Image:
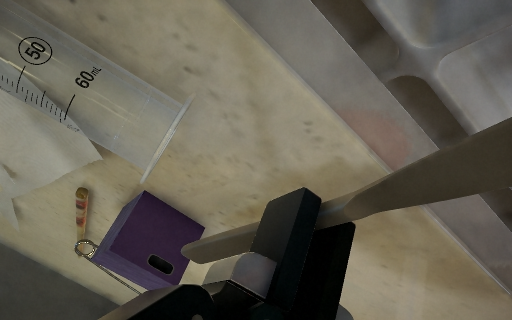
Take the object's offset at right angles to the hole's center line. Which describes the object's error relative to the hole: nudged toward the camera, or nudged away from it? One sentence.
It's nudged away from the camera.
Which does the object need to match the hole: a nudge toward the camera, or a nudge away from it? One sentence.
It needs a nudge toward the camera.
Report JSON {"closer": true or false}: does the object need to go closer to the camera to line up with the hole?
{"closer": true}
